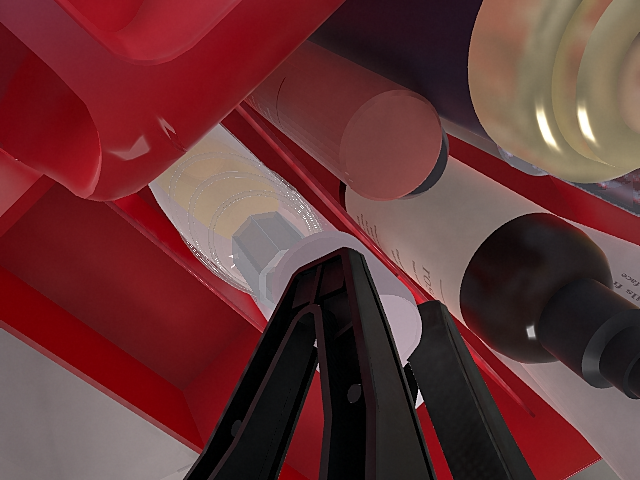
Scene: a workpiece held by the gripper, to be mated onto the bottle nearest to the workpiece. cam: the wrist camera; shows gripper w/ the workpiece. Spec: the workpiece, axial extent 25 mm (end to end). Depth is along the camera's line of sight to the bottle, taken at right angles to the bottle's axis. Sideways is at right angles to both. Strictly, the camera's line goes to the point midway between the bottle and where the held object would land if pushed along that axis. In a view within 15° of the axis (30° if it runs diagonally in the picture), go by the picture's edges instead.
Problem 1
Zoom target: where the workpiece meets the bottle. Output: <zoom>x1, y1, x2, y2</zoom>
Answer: <zoom>230, 190, 410, 370</zoom>
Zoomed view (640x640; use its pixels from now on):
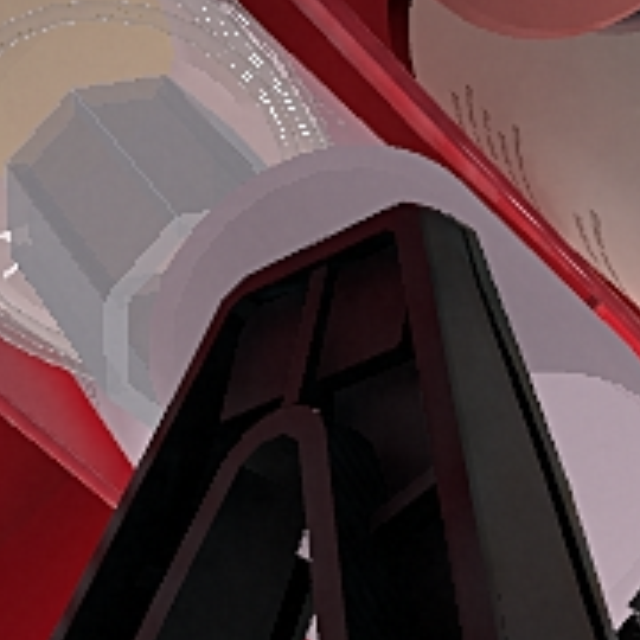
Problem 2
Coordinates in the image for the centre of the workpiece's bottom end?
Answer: (326, 315)
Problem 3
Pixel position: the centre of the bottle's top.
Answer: (229, 325)
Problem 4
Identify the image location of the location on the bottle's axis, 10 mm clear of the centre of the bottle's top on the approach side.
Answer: (292, 404)
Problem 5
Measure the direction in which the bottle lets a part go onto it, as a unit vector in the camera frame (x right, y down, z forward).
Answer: [-0.38, -0.40, 0.84]
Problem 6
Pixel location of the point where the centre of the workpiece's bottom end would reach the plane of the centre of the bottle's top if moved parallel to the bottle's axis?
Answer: (262, 242)
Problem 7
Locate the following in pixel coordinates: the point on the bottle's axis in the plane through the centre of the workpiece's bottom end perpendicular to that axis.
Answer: (290, 402)
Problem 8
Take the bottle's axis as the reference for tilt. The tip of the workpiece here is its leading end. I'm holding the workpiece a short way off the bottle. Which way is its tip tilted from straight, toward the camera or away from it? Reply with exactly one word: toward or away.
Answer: toward
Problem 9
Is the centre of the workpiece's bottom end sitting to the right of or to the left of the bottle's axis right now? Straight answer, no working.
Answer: Right
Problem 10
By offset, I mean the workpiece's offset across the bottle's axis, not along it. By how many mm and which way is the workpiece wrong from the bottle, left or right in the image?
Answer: 4.6 mm right
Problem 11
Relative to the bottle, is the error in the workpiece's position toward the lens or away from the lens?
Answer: Toward the lens
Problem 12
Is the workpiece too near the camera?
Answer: Yes
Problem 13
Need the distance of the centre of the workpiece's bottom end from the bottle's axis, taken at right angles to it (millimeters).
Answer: 5.5 mm
